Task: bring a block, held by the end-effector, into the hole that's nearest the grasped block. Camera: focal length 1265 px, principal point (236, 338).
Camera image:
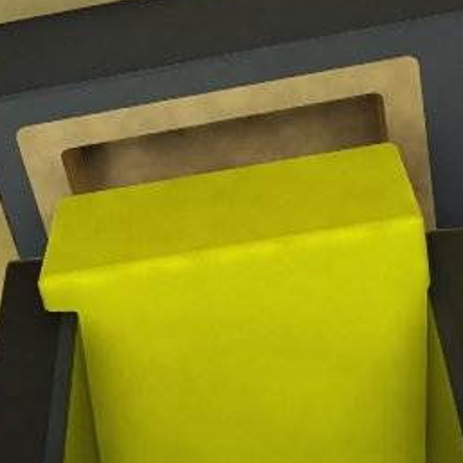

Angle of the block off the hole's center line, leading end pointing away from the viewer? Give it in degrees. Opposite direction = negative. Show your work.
If it were straight, the block would be seen about 34° from end-on
It's seen about 28° from end-on
Its rear end leans 34 - 28 = 6° toward the viewer, so its leading end points away from the viewer
=> 6

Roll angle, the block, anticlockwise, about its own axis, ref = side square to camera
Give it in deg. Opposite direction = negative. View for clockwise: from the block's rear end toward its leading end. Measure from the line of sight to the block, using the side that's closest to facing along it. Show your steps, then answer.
Across its leading end, its midline runs from (88, 317) to (410, 265)
Square to the camera, that would run from (85, 302) to (411, 280)
So it's rolled about 6° anticlockwise
=> 6

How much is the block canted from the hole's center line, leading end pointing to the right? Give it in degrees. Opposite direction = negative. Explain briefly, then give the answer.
Leading end at (247, 291)
10 mm back along its center line: (251, 343)
If it were straight, that would be at (251, 352)
The difference has a component of 0.1 px to the right
At about 11.13 px/mm, that's 0.1 / 11.13 = 0.0 mm
Its rear end leans asin(0.0 / 10) = 0° that way
=> 0

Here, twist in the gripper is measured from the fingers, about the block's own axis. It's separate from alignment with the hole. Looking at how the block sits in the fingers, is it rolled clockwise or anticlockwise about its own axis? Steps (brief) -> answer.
Across its leading end, its midline runs from (88, 317) to (410, 265)
Square in the fingers, that would run from (85, 302) to (411, 280)
So it's rolled about 6° anticlockwise
=> anticlockwise

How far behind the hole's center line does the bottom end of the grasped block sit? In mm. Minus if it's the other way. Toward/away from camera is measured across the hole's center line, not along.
-0.5

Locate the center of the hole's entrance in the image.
(243, 236)

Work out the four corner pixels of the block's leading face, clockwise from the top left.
(56, 195), (395, 138), (423, 379), (117, 427)

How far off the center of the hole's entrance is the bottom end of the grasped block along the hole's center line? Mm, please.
11.2 mm

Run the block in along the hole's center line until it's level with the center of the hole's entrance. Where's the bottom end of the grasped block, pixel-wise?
(243, 231)
